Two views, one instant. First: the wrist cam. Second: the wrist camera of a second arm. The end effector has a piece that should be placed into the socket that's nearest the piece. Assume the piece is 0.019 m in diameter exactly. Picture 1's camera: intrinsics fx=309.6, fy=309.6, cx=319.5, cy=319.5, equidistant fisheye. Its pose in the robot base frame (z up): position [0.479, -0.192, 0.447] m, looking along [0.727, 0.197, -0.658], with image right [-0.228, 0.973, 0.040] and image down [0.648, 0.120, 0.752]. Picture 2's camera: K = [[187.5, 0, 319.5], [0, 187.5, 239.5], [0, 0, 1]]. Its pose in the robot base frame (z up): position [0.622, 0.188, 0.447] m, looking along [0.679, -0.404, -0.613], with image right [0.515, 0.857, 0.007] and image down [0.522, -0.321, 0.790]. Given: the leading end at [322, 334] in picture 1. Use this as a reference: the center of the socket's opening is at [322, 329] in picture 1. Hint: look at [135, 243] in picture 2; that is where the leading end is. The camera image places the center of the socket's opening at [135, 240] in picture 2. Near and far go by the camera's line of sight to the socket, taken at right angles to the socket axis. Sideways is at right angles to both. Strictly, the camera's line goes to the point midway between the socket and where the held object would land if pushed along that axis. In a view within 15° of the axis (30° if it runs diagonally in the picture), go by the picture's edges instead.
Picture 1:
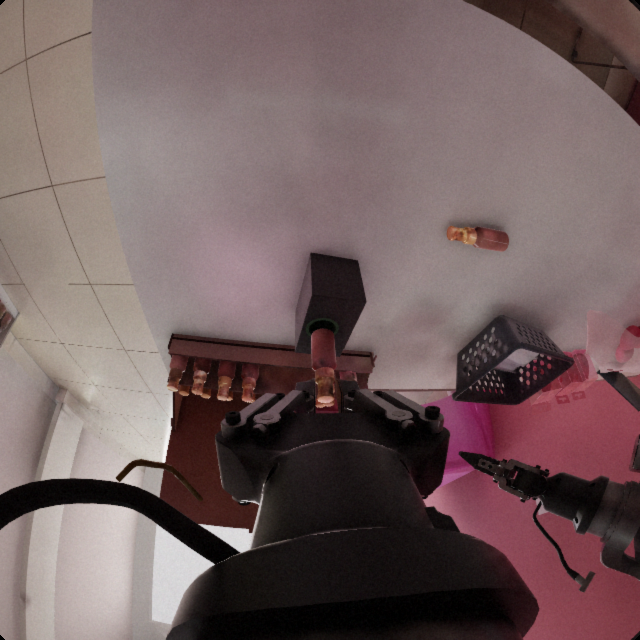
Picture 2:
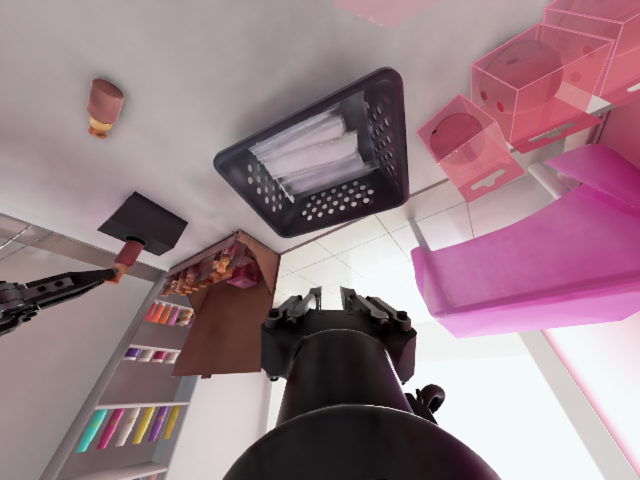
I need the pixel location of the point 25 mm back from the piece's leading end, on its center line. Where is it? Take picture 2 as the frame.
[125, 259]

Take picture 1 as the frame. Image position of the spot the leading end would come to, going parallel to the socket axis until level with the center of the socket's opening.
[322, 330]

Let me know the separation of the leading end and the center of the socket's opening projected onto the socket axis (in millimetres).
4.0

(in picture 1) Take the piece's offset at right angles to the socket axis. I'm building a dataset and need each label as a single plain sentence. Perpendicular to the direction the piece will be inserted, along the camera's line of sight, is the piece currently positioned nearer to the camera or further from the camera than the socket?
It is positioned further from the camera.

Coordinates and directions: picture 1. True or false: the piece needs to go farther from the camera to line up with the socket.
False

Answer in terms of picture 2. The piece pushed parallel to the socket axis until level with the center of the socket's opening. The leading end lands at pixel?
[137, 241]

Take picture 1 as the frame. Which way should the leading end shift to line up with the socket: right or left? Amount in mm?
0.0 mm

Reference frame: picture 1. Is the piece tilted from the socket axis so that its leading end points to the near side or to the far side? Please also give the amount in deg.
3° to the near side

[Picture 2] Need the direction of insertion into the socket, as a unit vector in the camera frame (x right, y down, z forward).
[-0.01, -0.79, 0.61]

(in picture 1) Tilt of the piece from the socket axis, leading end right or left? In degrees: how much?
0°

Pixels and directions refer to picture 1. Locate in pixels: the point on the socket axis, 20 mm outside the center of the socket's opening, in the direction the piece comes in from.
[323, 348]
